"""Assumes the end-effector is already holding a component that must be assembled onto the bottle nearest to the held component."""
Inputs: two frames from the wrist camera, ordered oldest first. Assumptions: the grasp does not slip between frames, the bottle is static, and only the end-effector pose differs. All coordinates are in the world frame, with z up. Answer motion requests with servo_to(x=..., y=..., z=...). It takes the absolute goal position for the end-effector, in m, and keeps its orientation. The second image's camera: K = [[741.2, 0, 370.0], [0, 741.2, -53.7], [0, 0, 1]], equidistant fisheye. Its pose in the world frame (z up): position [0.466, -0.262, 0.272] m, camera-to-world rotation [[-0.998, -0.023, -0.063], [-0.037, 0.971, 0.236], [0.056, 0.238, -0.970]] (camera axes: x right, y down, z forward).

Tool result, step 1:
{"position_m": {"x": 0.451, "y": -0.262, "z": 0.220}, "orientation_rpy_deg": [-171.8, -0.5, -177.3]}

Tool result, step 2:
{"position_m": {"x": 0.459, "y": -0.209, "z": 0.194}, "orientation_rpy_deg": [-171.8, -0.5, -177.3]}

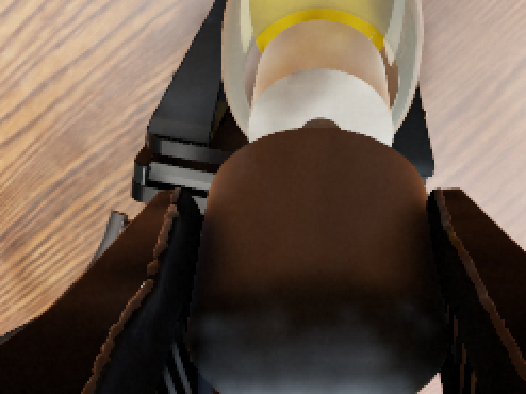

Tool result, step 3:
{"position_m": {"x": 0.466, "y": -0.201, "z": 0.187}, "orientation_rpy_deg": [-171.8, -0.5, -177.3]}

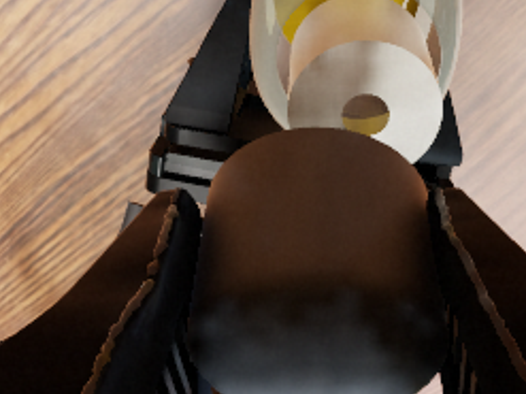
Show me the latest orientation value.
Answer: [-171.8, -0.5, -177.3]

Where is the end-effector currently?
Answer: {"x": 0.466, "y": -0.201, "z": 0.187}

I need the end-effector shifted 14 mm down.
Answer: servo_to(x=0.466, y=-0.201, z=0.173)
